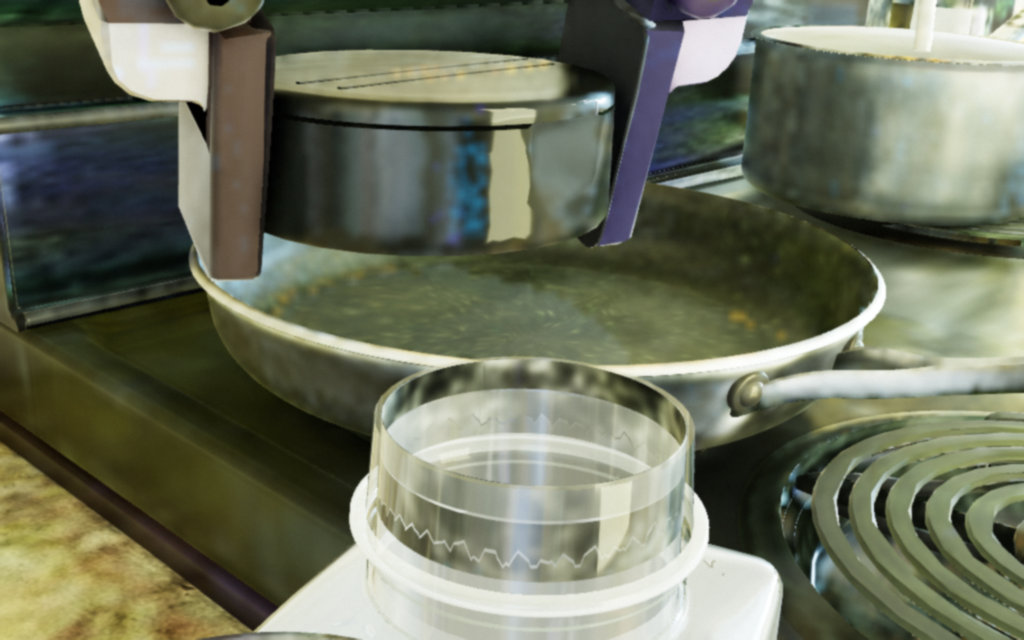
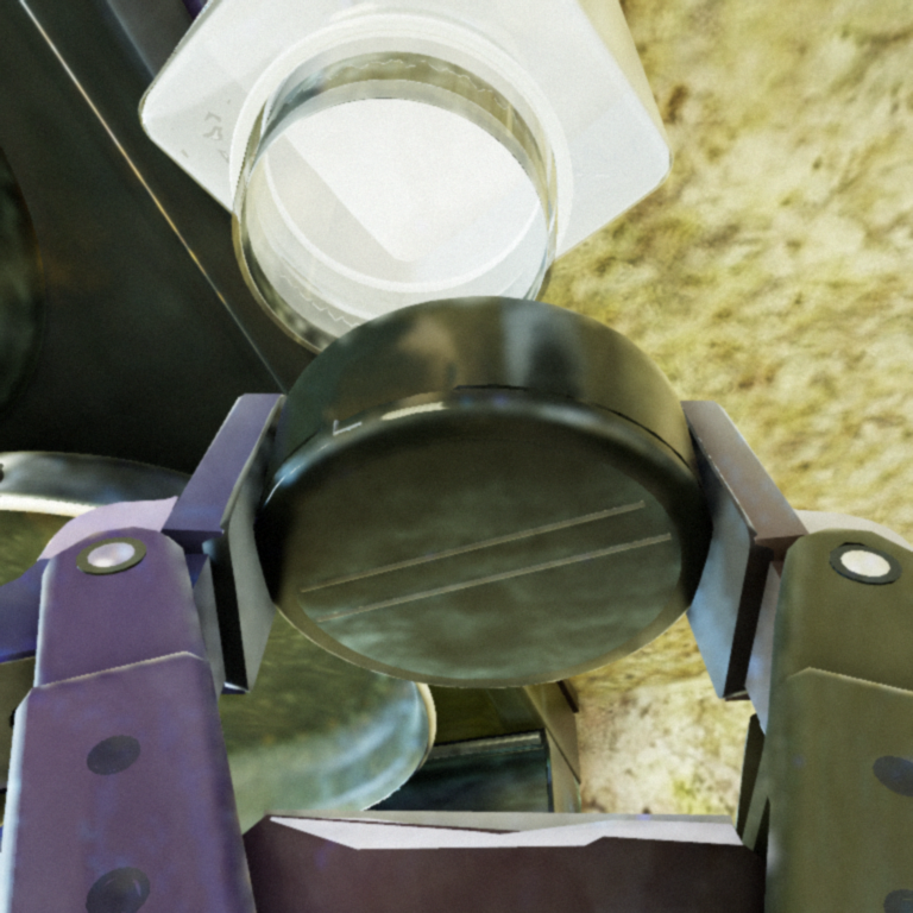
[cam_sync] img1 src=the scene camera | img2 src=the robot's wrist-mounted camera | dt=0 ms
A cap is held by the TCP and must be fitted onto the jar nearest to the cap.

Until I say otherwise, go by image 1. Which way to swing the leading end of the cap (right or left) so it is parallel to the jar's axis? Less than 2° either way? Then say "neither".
neither
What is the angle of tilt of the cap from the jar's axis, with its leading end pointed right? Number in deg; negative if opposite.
0
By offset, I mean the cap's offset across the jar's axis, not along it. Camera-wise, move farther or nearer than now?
Nearer
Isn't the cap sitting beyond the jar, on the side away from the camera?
Yes
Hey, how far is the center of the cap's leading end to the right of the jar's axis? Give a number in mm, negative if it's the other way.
-17.8
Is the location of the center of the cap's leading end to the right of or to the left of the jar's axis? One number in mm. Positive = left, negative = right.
17.8
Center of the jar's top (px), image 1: (534, 414)
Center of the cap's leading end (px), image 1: (422, 204)
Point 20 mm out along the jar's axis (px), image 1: (540, 289)
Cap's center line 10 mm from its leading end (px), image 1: (423, 137)
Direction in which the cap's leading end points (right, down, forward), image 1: [-0.04, 0.94, 0.34]
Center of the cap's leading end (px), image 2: (480, 462)
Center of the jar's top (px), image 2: (394, 252)
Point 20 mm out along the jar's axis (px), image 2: (383, 332)
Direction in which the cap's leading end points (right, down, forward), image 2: [0.01, -0.71, 0.70]
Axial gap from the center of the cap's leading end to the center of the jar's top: 30.4 mm
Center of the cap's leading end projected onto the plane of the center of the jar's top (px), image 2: (480, 327)
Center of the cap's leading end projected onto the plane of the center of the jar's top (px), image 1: (419, 393)
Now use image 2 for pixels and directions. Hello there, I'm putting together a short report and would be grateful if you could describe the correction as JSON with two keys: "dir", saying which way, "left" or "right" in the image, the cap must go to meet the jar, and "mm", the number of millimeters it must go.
{"dir": "left", "mm": 14.1}
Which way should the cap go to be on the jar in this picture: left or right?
left
